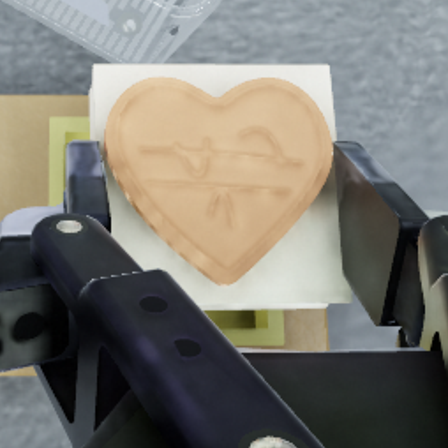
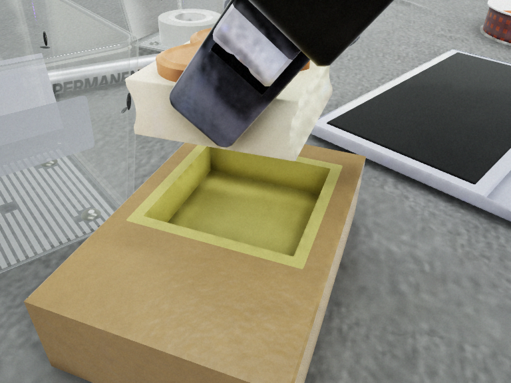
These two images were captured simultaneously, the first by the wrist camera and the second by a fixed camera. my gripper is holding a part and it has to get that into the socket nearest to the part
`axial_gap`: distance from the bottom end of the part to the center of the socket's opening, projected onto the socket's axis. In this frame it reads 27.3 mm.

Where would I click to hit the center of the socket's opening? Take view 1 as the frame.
(163, 227)

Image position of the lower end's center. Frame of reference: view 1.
(203, 196)

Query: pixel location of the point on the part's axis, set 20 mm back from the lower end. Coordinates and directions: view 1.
(221, 176)

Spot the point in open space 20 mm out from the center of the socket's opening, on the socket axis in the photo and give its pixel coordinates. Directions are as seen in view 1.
(174, 216)

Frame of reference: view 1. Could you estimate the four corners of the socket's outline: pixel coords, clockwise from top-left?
(64, 131), (257, 132), (268, 328), (63, 329)

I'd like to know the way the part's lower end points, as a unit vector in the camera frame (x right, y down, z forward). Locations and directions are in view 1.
[-0.04, 0.26, 0.97]

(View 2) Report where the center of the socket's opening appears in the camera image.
(244, 190)

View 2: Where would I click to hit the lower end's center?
(241, 112)

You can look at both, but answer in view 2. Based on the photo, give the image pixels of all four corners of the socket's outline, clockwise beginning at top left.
(209, 143), (330, 168), (293, 256), (142, 216)

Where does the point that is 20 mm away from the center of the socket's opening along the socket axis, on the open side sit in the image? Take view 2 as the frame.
(245, 141)

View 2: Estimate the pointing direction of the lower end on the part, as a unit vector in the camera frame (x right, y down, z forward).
[0.00, 0.83, 0.56]

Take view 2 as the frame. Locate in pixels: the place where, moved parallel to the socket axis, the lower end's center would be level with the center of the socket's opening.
(241, 180)

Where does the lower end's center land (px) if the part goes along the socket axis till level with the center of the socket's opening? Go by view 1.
(185, 214)

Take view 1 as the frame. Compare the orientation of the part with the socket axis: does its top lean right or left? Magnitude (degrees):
Right, 1°

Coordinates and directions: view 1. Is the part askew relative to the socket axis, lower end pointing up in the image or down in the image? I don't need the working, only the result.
Down

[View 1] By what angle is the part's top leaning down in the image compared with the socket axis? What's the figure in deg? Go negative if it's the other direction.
-2

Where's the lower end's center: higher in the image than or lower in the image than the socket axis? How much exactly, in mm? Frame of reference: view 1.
Higher, 3.5 mm
